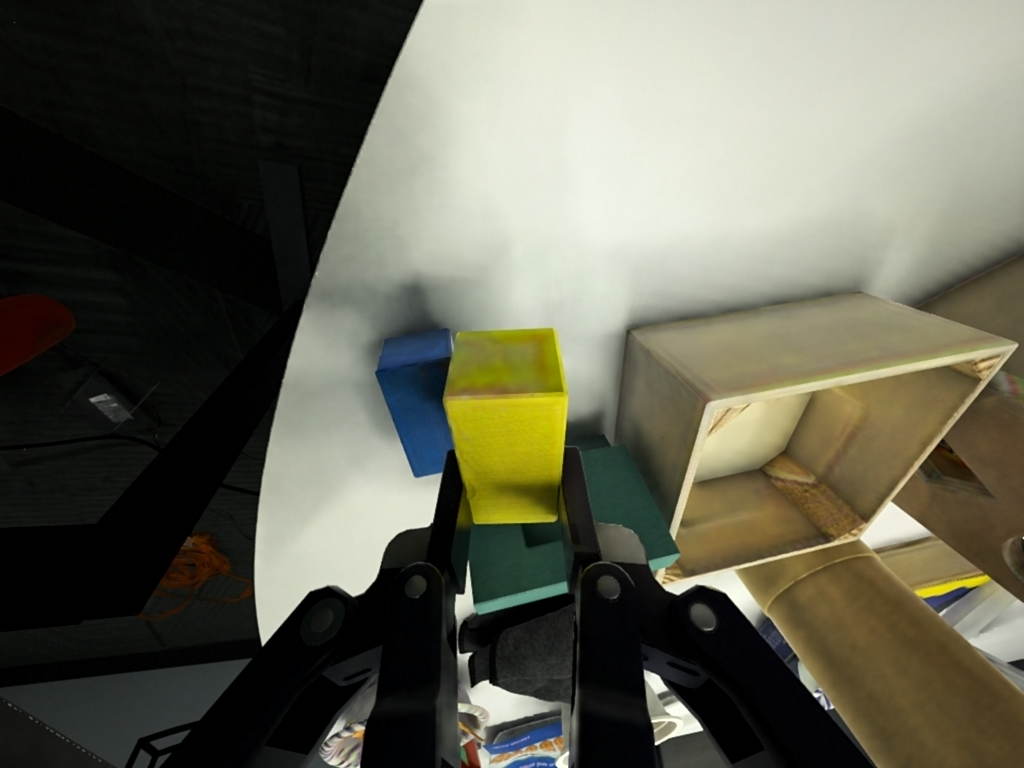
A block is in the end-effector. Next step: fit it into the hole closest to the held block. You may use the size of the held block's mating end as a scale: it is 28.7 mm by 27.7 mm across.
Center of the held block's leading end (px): x=514, y=487
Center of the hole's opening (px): x=551, y=507
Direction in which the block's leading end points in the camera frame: [0.05, 0.74, 0.67]
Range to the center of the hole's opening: 17.0 cm
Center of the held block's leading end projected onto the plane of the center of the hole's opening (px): x=518, y=524
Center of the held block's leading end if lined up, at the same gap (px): x=554, y=468
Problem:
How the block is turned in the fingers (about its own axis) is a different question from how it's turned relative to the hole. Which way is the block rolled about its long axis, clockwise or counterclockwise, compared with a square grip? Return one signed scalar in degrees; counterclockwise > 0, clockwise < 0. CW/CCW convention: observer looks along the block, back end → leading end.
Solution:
+1
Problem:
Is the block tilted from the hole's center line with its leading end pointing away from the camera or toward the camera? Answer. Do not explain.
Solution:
Toward
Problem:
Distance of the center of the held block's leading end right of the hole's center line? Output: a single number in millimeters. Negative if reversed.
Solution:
-14.7
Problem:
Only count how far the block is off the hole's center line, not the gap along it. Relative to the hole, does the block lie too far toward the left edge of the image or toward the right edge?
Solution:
It lies too far toward the left edge.
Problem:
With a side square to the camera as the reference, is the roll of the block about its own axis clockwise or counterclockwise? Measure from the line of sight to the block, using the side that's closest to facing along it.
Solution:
Clockwise
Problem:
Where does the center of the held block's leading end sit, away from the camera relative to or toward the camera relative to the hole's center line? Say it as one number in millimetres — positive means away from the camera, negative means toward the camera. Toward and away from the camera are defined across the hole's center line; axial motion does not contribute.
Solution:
-7.9
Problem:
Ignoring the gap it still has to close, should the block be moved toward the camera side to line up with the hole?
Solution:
No
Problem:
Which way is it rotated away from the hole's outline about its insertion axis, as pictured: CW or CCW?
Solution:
CW
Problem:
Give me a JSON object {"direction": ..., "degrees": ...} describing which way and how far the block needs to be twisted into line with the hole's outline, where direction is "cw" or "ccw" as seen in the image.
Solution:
{"direction": "ccw", "degrees": 11}
